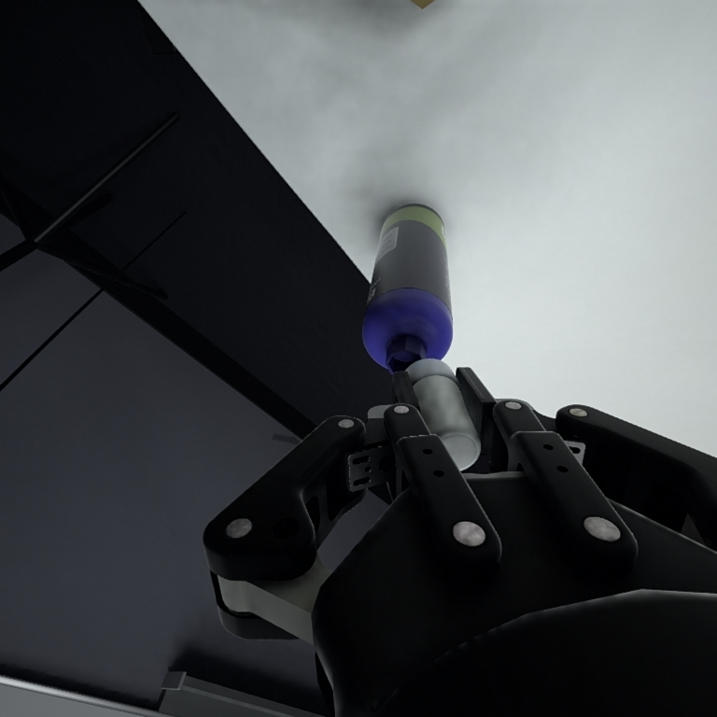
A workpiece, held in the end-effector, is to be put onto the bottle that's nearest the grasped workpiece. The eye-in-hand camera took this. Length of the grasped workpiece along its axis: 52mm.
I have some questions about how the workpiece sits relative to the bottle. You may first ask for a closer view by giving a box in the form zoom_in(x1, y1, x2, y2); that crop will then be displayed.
zoom_in(260, 280, 530, 550)
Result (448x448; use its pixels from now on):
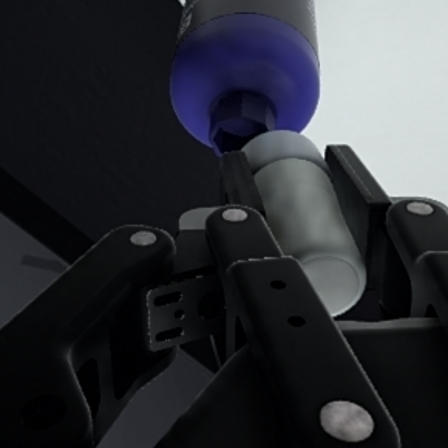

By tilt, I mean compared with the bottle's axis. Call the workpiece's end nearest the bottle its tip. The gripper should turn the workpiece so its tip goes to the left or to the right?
So the tip goes to the right.

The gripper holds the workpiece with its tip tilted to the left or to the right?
The tip is tilted to the left.

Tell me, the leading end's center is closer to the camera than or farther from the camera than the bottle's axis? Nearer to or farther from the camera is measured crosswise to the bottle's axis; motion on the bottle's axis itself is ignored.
Closer

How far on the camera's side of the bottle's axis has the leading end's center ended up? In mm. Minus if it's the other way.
+3

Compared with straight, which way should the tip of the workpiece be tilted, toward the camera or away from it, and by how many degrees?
Toward the camera, 18°

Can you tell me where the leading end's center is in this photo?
(277, 170)

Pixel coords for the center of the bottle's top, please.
(240, 140)

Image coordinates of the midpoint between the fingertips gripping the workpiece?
(283, 180)

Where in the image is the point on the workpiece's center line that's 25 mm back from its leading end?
(296, 218)

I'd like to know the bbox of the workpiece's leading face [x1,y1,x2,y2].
[233, 129, 322, 209]

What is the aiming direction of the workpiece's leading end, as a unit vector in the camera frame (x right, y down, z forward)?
[-0.02, -0.41, 0.91]

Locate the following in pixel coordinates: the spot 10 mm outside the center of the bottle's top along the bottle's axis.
(239, 163)

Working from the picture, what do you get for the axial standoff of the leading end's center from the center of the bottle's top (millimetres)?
15

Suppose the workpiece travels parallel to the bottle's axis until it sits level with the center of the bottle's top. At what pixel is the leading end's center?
(277, 133)

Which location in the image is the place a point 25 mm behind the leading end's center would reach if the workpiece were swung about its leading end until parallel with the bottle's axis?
(277, 242)
